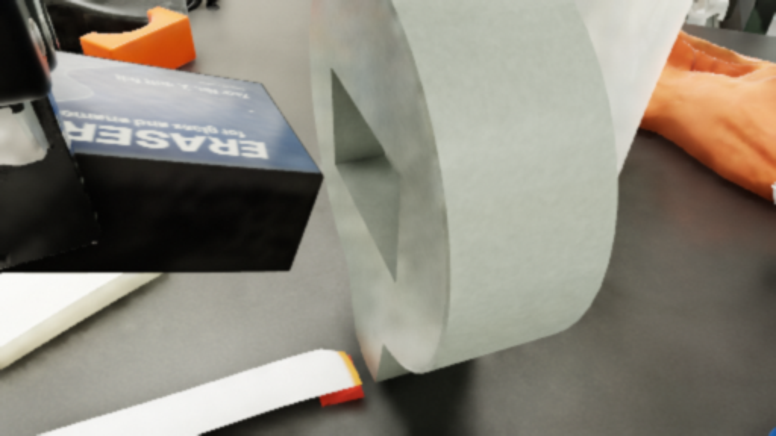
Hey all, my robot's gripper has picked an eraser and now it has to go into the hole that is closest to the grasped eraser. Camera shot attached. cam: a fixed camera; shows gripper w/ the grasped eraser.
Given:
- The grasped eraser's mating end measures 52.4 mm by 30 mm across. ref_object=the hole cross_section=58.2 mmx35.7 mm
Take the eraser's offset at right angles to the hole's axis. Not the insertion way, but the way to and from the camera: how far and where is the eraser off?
5.5 mm too far from the camera

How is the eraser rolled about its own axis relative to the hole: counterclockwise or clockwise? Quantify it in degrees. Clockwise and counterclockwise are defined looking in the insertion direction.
1.6° counterclockwise

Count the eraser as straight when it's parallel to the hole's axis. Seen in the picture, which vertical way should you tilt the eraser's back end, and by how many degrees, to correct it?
Down, 14.5°

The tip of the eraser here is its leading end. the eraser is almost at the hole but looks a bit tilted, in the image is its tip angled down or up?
its tip is angled down.

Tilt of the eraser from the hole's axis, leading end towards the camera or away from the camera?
Away

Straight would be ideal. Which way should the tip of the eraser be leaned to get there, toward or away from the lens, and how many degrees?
Toward the lens, 17.3°
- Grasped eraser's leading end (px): (276, 170)
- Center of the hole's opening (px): (361, 169)
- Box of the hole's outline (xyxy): [330, 64, 400, 285]
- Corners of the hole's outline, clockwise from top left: (330, 64), (400, 176), (396, 285), (335, 164)
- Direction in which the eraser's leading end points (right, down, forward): [0.83, 0.04, 0.55]
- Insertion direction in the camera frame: [0.94, -0.21, 0.27]

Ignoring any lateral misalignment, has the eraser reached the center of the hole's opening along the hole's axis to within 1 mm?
No
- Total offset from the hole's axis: 6.8 mm
